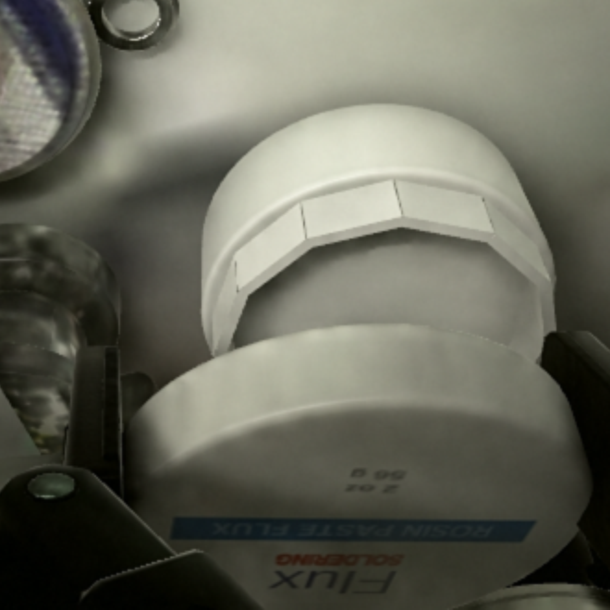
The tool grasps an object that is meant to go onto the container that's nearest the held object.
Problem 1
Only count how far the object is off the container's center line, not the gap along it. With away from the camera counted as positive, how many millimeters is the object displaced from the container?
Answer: -12.8 mm
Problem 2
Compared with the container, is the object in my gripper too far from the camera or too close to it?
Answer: It's too close to the camera.
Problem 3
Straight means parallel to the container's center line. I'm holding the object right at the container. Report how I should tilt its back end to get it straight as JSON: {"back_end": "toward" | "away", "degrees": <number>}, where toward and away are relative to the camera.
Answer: {"back_end": "toward", "degrees": 8}
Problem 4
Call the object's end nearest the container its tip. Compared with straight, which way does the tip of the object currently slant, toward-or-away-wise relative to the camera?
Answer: Toward the camera
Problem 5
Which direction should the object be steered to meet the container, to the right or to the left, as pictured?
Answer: It should be steered to the right.
